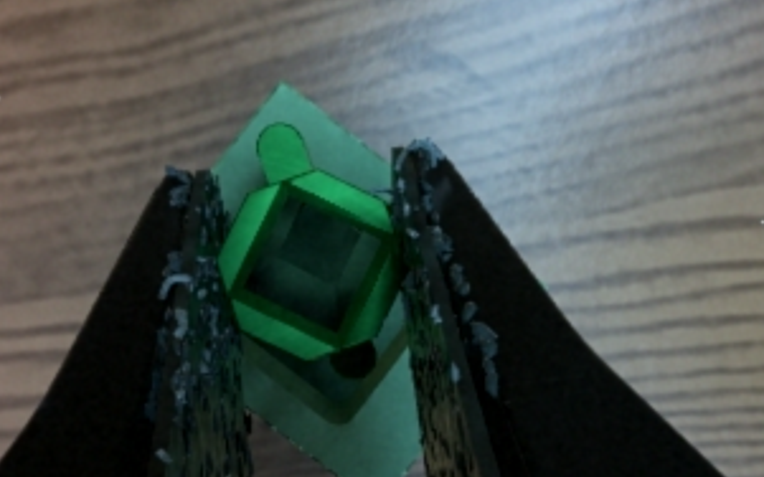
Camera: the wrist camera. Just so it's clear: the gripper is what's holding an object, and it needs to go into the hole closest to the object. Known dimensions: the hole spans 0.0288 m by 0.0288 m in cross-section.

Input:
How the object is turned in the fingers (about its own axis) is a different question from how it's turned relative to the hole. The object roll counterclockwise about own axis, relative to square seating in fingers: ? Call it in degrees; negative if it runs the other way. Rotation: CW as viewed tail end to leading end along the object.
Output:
-32

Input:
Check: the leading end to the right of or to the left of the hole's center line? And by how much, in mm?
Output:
Left, 1.0 mm

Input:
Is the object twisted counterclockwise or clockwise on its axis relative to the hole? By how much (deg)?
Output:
Counterclockwise, 12°

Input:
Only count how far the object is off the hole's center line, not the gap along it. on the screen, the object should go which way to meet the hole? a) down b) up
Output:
a

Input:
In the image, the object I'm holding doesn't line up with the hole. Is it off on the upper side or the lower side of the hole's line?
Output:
upper
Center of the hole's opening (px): (326, 313)
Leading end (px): (320, 241)
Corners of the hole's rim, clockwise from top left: (311, 194), (445, 297), (342, 433), (206, 329)
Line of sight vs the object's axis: 3°
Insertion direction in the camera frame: [-0.04, 0.01, 1.00]

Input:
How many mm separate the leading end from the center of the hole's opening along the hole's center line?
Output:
Can't tell exactly from nearly end-on: roughly 6 to 21 mm. A look from the side would settle it.
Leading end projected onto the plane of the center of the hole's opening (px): (321, 240)
